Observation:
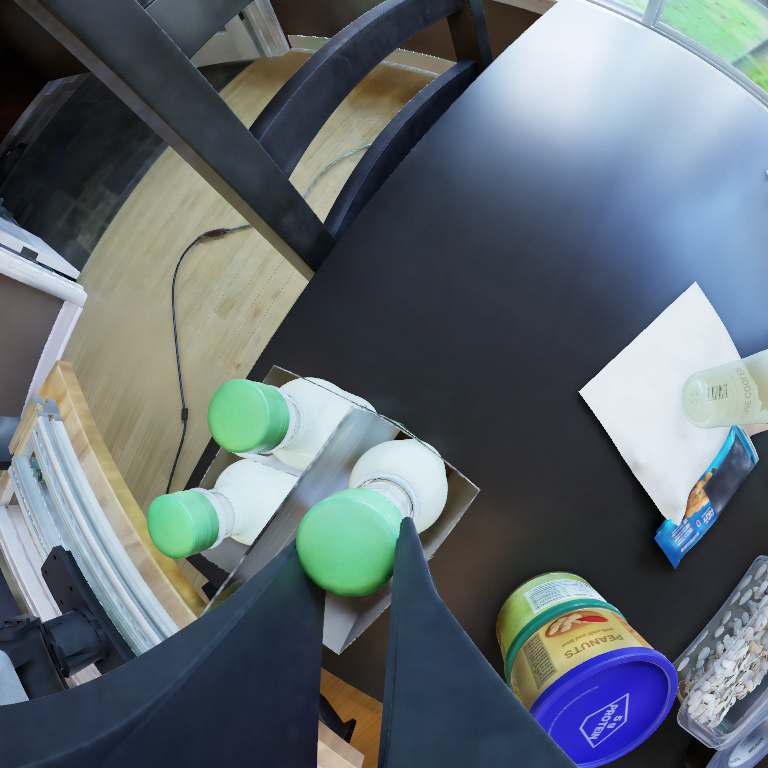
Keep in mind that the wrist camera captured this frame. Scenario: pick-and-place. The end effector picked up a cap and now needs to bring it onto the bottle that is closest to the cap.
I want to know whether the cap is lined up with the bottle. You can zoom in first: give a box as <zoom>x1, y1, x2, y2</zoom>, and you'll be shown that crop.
<zoom>260, 450, 430, 620</zoom>
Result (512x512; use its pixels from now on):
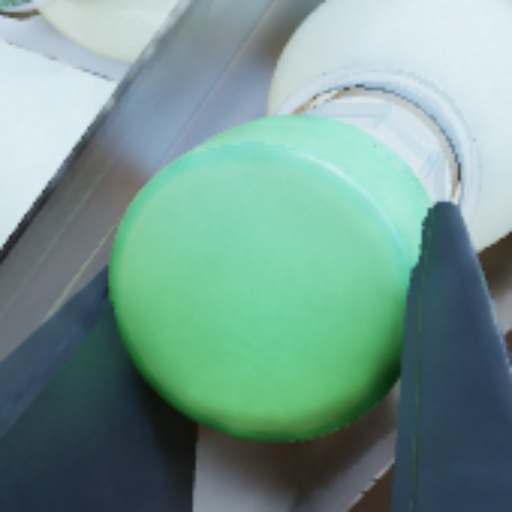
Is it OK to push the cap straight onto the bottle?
Yes. It's lined up and straight, so push it straight on.
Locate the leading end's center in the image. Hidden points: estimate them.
[300, 252]
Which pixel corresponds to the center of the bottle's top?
[339, 210]
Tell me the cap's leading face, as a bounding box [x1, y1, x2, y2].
[165, 115, 442, 384]
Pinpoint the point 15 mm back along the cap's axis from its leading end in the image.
[262, 293]
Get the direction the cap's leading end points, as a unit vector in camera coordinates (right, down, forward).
[0.13, 0.17, 0.98]
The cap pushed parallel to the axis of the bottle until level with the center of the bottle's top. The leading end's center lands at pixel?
[329, 219]
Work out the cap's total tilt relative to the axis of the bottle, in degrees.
2.1 degrees
